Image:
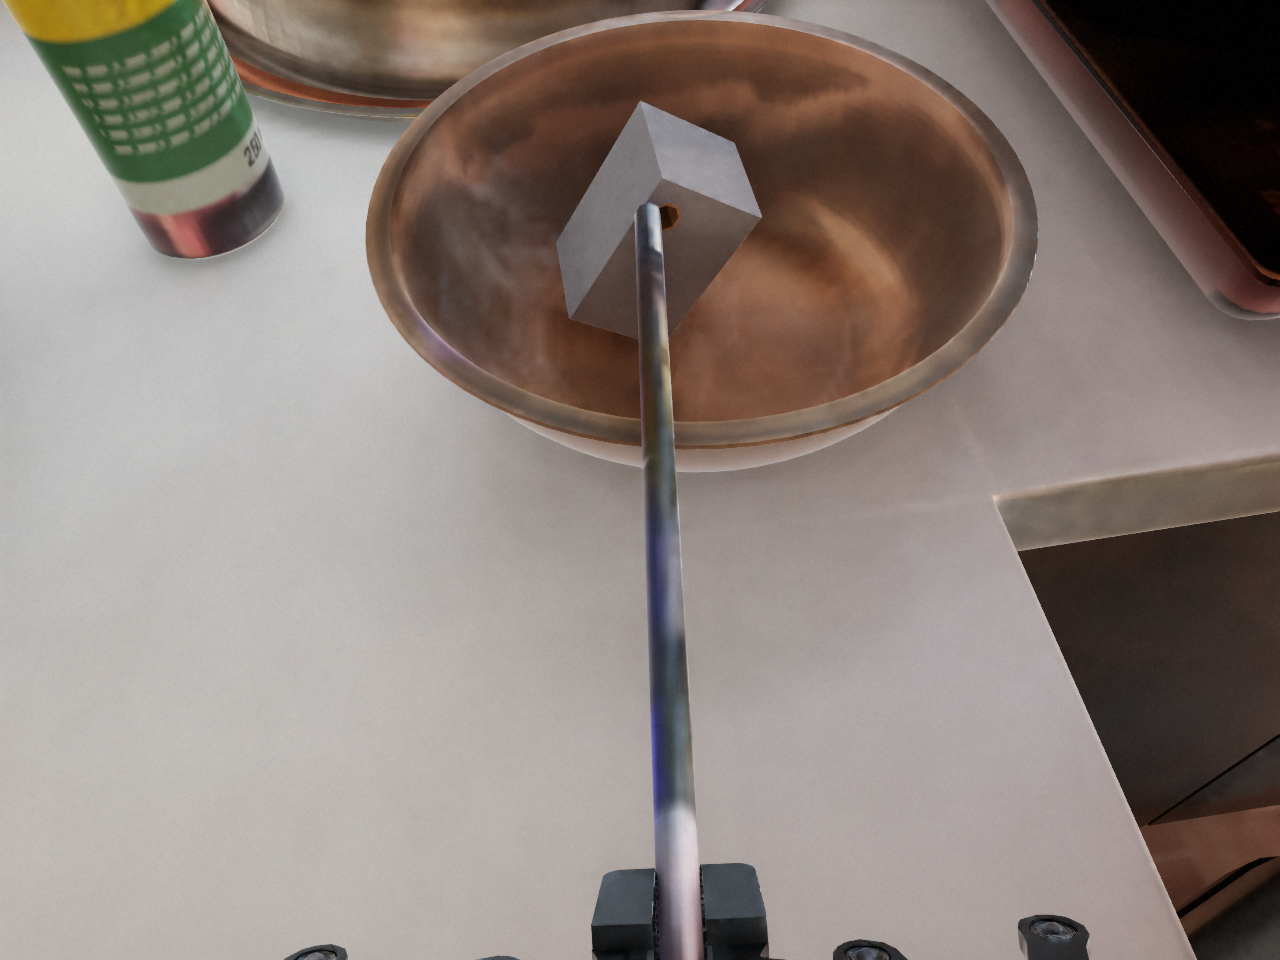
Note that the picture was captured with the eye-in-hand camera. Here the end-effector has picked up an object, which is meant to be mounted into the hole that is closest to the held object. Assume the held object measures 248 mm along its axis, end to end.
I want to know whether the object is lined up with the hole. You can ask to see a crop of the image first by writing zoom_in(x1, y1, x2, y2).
zoom_in(580, 160, 710, 290)
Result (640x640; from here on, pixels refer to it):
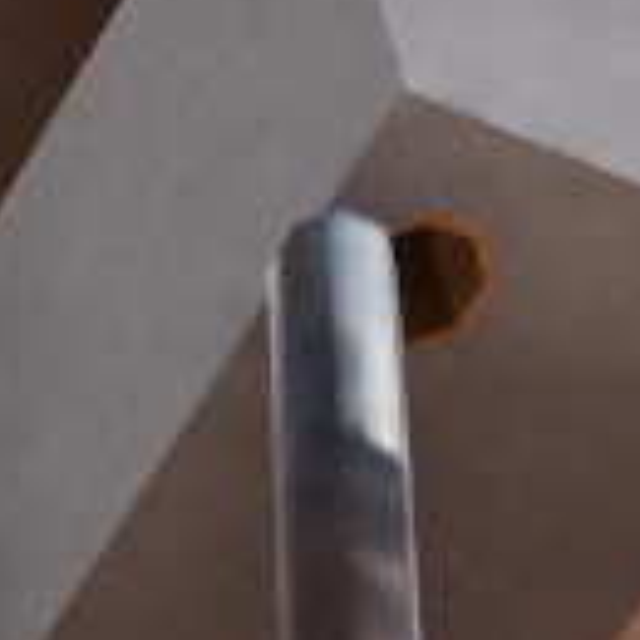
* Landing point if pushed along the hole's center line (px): [328, 250]
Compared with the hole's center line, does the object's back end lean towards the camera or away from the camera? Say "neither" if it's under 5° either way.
Towards
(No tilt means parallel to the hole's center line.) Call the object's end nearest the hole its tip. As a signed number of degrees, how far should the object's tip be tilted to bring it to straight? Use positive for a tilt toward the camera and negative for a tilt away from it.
+14.1°
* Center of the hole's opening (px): [414, 285]
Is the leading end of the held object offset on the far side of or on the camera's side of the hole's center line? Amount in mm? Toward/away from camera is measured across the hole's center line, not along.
Camera's side, 4.5 mm
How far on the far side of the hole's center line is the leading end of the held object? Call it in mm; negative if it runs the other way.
-4.5
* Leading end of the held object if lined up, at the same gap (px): [418, 301]
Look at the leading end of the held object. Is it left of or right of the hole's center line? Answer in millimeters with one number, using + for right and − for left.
-4.6
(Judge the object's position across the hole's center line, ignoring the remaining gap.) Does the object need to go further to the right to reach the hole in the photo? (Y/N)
Y
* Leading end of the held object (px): [332, 266]
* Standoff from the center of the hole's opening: 1.5 mm
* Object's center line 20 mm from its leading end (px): [339, 420]
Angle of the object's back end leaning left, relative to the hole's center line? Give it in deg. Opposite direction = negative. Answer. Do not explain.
+5.3
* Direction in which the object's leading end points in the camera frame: [-0.01, -0.67, 0.74]
